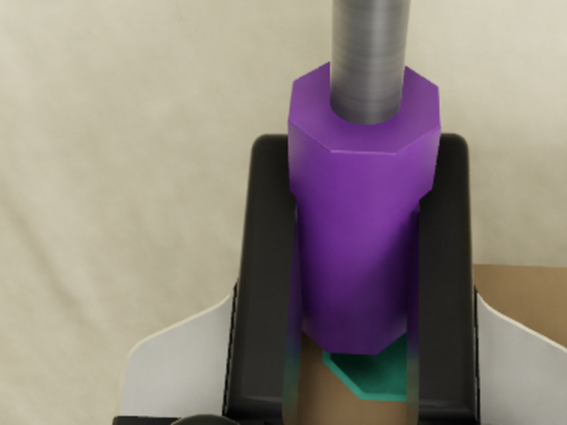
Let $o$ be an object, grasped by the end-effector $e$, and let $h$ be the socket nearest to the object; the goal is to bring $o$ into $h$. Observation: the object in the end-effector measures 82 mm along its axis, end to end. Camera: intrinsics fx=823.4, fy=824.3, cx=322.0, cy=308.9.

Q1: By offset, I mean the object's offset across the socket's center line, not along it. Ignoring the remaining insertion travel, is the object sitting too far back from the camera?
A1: Yes.
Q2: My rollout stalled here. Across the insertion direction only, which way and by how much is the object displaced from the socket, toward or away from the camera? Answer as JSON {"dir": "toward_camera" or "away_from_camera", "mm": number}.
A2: {"dir": "away_from_camera", "mm": 2.5}
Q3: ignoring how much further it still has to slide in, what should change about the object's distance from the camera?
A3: make it closer
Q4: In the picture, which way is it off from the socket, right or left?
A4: left
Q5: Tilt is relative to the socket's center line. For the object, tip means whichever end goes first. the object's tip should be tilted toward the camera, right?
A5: no
